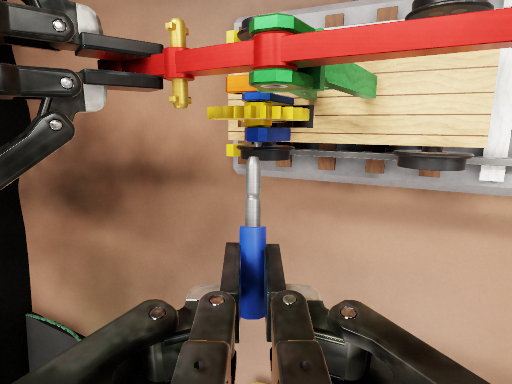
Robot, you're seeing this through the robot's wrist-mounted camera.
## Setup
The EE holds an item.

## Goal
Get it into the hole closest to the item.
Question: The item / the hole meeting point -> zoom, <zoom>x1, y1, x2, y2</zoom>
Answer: <zoom>160, 40, 360, 240</zoom>
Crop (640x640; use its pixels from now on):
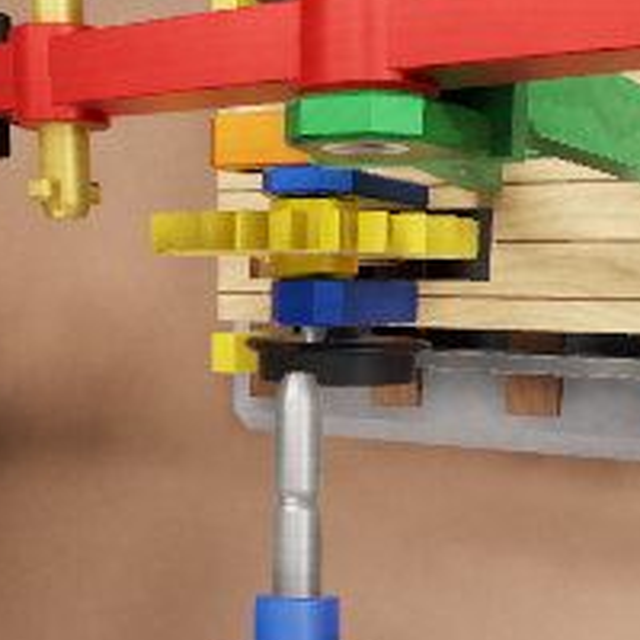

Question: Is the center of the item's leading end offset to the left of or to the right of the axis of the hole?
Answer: Left

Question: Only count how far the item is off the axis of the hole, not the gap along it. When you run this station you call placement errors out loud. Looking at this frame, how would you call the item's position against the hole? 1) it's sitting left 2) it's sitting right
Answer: 1

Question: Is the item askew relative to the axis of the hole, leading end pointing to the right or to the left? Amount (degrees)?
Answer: 0°

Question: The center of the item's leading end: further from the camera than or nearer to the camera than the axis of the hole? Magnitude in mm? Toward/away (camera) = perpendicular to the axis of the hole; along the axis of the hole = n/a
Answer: Hard to tell from this view: probably between 6.0 mm nearer and 9.0 mm further. A closer look or another angle would help.

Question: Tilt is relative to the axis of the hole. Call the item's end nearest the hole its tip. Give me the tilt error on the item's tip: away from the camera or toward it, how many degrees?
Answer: Away from the camera, 12°

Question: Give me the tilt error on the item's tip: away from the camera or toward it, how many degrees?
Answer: Away from the camera, 12°
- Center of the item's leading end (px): (299,374)
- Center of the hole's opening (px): (365,147)
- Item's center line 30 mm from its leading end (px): (297,586)
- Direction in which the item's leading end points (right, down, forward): [0.01, -1.00, 0.02]
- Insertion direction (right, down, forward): [0.01, -0.98, -0.19]
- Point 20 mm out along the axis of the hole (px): (362,296)
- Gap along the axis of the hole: 31.1 mm
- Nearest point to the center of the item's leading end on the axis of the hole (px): (360,375)
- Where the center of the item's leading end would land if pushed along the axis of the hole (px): (300,146)
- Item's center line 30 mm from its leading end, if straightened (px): (297,578)
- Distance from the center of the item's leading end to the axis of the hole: 8.8 mm
